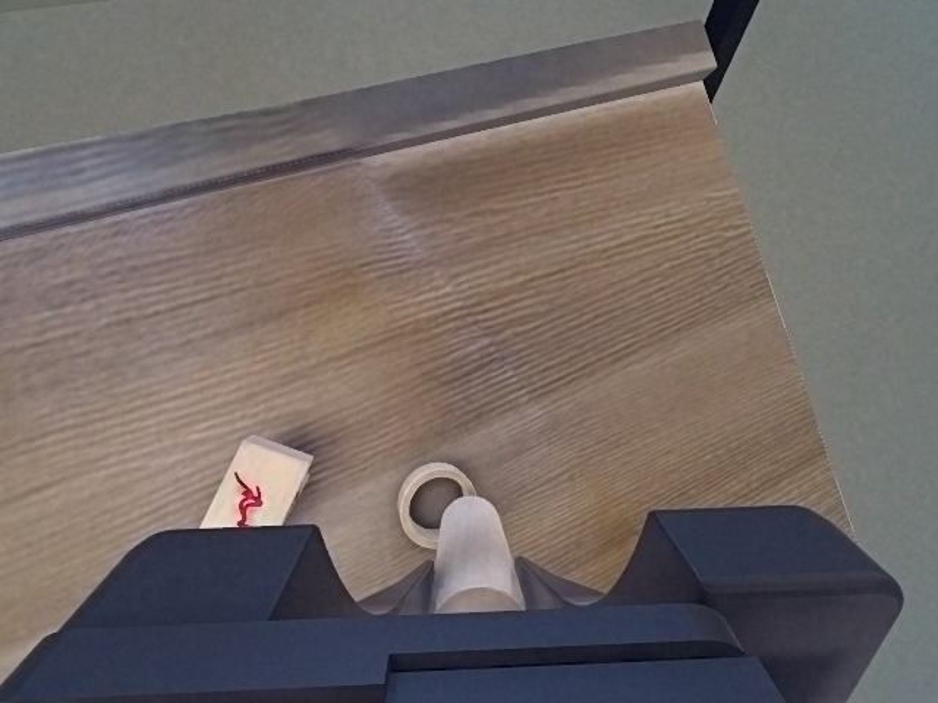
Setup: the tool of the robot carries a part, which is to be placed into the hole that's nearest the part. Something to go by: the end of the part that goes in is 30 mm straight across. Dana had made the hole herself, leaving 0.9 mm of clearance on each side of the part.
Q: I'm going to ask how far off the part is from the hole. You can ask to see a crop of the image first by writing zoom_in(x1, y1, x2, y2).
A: zoom_in(360, 420, 620, 680)
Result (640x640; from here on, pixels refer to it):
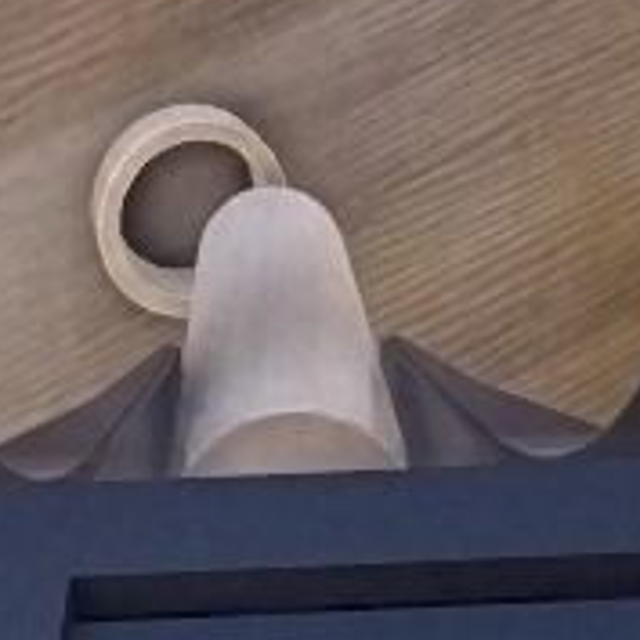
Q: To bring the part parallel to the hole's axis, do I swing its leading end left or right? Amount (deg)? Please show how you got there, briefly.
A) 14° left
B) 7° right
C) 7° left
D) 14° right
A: Leading end at [271, 262]
50 mm back along its center line: [280, 377]
If it were straight, that would be at [356, 383]
The difference has a component of 73.8 px left
At about 6.3 px/mm, that's 73.8 / 6.3 = 11.7 mm
Its tail end leans asin(11.7 / 50) = 14° that way, so its leading end points right
Answer: A
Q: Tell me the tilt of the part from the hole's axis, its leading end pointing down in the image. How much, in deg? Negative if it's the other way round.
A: 2
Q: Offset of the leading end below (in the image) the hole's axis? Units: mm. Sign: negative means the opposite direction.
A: 4.6
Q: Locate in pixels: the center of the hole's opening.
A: [196, 217]
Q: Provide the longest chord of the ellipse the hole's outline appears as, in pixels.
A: 163
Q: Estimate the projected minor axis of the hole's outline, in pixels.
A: 147
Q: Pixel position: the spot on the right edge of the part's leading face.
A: [345, 260]
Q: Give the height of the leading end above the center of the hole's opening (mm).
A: 16.5
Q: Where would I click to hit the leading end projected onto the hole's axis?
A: [211, 244]
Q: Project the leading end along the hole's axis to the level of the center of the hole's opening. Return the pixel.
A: [252, 234]
